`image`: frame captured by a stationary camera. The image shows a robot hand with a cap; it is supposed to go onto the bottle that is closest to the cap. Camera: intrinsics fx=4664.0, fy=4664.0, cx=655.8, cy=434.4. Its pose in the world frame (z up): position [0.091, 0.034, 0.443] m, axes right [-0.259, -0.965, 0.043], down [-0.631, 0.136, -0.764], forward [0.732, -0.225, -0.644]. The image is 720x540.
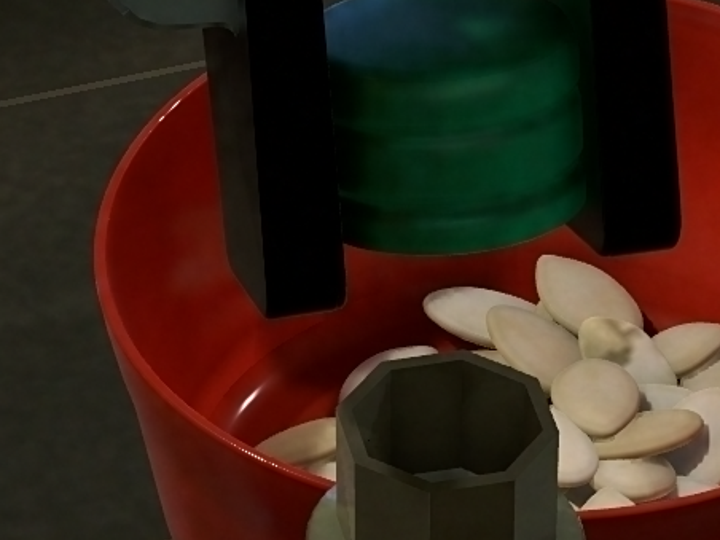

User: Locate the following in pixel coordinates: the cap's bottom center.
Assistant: (446, 203)
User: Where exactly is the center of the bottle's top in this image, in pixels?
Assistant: (447, 419)
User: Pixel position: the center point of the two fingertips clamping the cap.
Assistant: (446, 247)
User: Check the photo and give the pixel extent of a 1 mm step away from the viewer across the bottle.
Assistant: 6.9
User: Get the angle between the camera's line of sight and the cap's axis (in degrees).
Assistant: 67 degrees
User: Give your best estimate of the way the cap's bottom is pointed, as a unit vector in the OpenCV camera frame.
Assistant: [0.05, 0.90, 0.43]
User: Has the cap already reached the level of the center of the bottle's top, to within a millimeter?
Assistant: No
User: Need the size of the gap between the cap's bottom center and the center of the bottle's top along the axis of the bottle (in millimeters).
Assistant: 22.2 mm
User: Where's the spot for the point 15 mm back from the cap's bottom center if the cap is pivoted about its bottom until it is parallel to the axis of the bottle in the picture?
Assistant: (448, 67)
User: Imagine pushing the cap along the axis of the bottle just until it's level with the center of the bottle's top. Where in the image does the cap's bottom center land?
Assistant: (442, 392)
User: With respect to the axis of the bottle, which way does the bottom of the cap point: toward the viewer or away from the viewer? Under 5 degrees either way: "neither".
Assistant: Toward
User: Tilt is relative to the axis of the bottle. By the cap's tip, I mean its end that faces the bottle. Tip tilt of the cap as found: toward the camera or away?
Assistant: As found, the tip is tilted 15° toward the camera.
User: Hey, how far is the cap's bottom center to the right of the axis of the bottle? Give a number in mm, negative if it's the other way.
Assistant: -0.4
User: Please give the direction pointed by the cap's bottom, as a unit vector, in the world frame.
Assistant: [-0.27, -0.02, -0.96]
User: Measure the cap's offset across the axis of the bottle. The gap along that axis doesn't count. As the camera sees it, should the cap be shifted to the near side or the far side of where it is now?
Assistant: the near side
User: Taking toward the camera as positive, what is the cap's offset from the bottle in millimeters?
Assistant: -3.8 mm
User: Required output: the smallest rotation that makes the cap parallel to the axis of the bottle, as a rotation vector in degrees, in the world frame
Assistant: [1, -15, 0]
